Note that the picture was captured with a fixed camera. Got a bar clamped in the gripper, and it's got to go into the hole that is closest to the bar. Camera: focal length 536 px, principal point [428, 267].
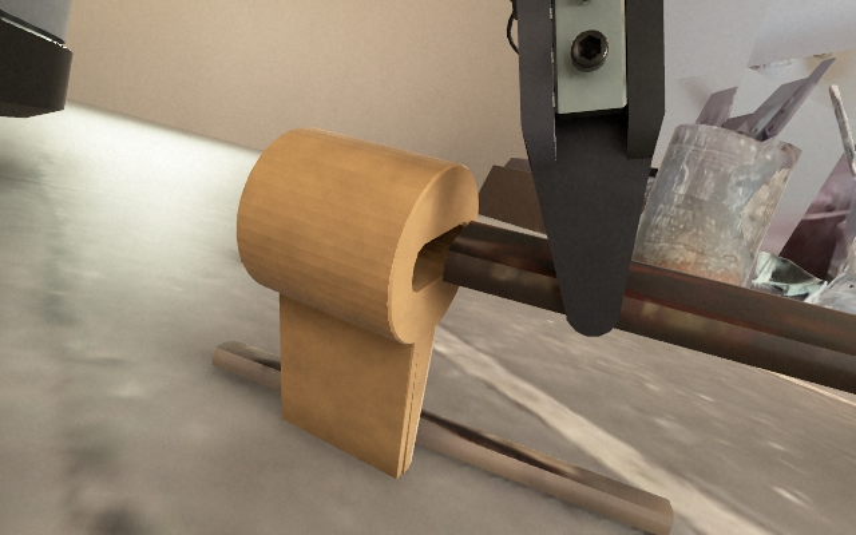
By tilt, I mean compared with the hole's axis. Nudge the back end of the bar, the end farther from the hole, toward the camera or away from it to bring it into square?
Toward the camera
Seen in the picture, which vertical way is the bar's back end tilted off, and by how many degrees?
Up, 3°
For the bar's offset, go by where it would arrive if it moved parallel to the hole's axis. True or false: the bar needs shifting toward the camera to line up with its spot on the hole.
True
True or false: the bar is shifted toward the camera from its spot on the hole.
False
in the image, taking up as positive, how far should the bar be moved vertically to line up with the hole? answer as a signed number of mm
-3 mm
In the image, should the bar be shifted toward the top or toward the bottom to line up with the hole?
Toward the bottom
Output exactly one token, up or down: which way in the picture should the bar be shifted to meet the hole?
down
